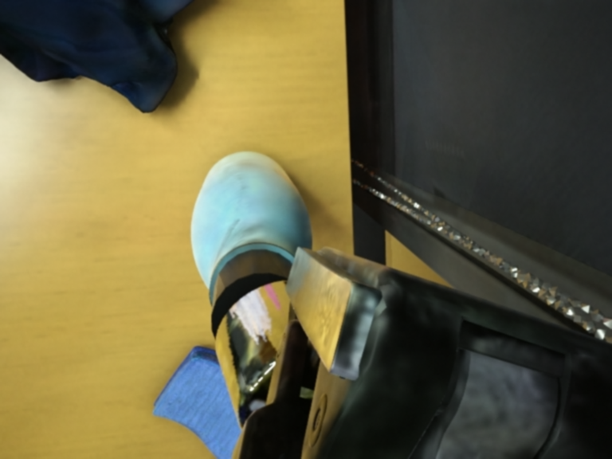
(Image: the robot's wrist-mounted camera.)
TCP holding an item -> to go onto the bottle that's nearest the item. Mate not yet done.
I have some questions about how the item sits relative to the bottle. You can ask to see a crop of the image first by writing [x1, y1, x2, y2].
[160, 190, 380, 410]
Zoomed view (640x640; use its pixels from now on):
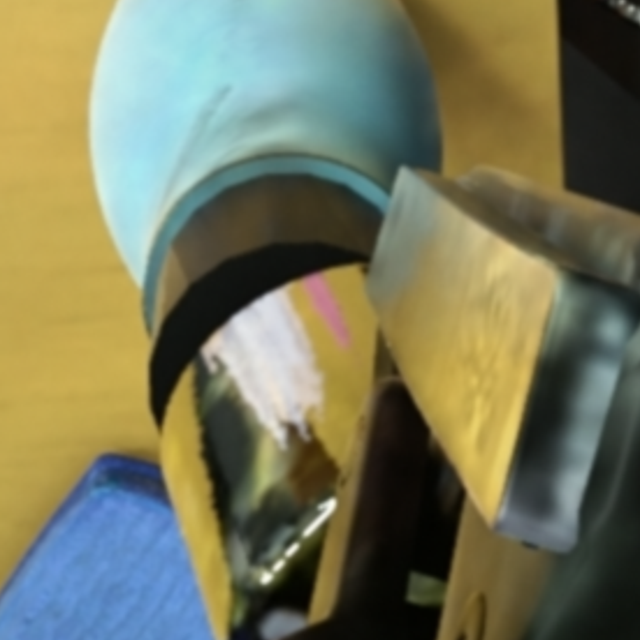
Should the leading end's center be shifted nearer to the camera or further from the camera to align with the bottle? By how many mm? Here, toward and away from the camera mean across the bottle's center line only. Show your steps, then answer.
Leading end at (341, 415), bottle at (297, 381)
Gap along the axis ≈ 12.4 mm
Pushed straight on, it lands at (333, 369)
Its miss has a component of 5.4 px nearer to the camera
Scale that way ≈ 8.16 px/mm
Offset = 5.4 / 8.16 = 0.7 mm
Answer: Further, 0.7 mm
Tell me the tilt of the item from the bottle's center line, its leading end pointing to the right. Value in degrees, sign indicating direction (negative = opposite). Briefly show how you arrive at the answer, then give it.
Leading end at (341, 415)
20 mm back along its center line: (404, 546)
If it were straight, that would be at (357, 503)
The difference has a component of 41.2 px to the right
At about 10.6 px/mm, that's 41.2 / 10.6 = 3.9 mm
Its rear end leans asin(3.9 / 20) = 11° that way, so its leading end points to the left
Answer: -11
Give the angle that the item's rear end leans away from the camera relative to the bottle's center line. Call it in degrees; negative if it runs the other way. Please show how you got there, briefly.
Leading end at (341, 415)
20 mm back along its center line: (404, 546)
If it were straight, that would be at (357, 503)
The difference has a component of 56.8 px further from the camera
At about 9.56 px/mm, that's 56.8 / 9.56 = 5.9 mm
Its rear end leans asin(5.9 / 20) = 17° that way, so its leading end points nearer to the camera
Answer: 17
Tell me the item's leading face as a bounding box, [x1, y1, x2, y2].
[160, 260, 511, 554]
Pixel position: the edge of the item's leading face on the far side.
(349, 546)
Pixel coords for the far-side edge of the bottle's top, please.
(317, 514)
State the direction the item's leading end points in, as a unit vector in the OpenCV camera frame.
[-0.35, -0.47, 0.81]
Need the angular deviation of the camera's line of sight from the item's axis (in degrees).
44°
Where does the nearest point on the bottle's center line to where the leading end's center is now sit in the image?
(302, 427)
